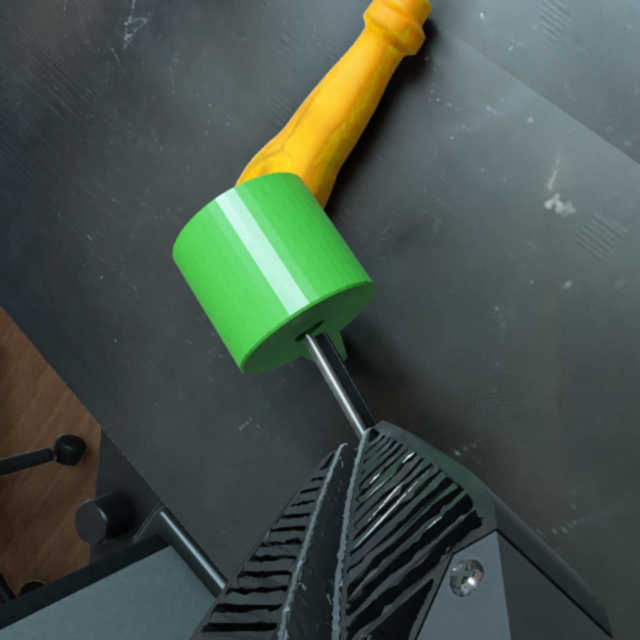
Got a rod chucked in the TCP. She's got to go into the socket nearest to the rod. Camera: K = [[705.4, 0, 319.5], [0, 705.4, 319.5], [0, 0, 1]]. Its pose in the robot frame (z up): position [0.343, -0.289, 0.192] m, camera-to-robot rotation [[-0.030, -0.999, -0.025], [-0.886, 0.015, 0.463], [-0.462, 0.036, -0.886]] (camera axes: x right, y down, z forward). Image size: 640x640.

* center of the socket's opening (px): (310, 331)
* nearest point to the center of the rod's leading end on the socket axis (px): (316, 340)
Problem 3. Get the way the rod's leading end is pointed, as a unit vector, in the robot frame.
[0.85, 0.53, -0.02]
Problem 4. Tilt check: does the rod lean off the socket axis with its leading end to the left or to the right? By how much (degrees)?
3 deg right
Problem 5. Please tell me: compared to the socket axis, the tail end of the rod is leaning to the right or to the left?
left
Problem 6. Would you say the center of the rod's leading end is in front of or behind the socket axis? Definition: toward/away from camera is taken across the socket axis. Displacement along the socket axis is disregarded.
in front
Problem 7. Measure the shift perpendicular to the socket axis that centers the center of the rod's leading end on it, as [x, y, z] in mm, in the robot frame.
[-2.4, 3.4, -8.2]
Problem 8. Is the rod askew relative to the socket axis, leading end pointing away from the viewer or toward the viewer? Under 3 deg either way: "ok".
ok
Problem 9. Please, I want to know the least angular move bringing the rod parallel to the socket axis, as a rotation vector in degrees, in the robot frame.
[1, -1, 3]
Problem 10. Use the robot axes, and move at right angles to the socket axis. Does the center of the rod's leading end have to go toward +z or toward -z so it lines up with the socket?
-z
